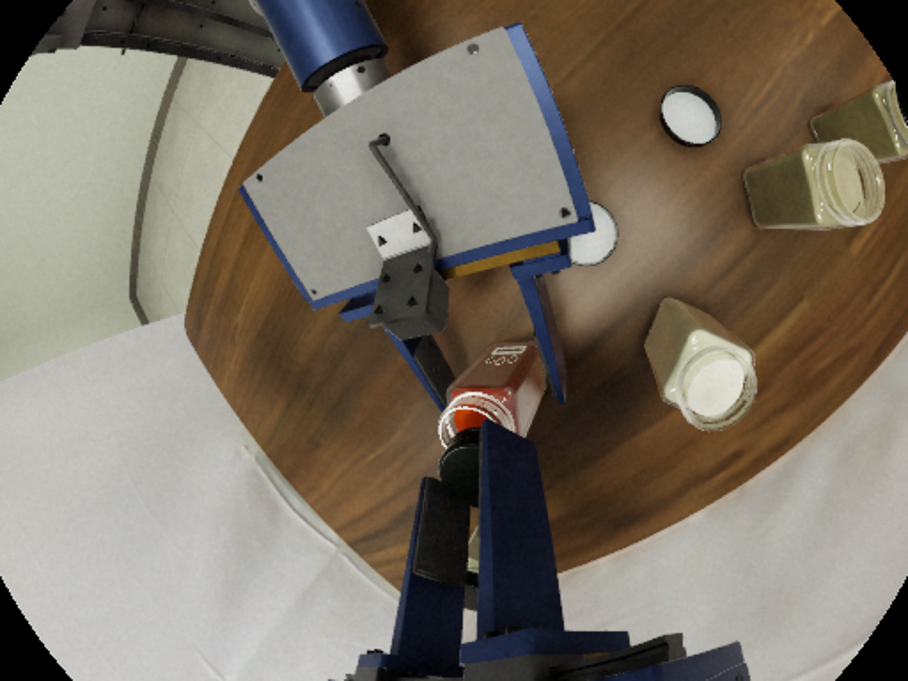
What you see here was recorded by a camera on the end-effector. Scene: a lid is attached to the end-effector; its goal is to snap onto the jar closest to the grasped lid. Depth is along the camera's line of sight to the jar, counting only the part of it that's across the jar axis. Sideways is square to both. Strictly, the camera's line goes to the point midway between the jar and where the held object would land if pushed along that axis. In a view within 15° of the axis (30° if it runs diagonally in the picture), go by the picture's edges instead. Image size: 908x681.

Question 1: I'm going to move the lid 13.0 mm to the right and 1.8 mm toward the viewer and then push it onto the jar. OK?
No. That move goes the wrong way. Swing the lid's tail end 3 deg to the left, pivoting on its leading end. Move the lid 13.0 mm to the left and 1.8 mm toward the viewer. Then slide it straight on.

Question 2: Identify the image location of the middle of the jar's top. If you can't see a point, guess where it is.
(470, 437)

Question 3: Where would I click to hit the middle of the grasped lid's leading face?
(486, 462)

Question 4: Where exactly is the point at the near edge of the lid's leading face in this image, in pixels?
(506, 433)

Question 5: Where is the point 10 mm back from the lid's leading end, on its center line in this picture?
(480, 475)

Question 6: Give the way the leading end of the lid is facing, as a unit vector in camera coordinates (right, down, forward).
[0.35, -0.31, 0.88]

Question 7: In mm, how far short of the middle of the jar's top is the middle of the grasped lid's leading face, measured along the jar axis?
8.0 mm

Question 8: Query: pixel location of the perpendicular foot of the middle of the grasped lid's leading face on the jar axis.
(464, 446)

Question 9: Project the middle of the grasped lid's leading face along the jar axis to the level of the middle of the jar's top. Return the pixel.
(491, 453)

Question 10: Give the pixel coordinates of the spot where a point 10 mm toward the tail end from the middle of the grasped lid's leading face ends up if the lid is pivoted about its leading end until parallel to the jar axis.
(479, 475)
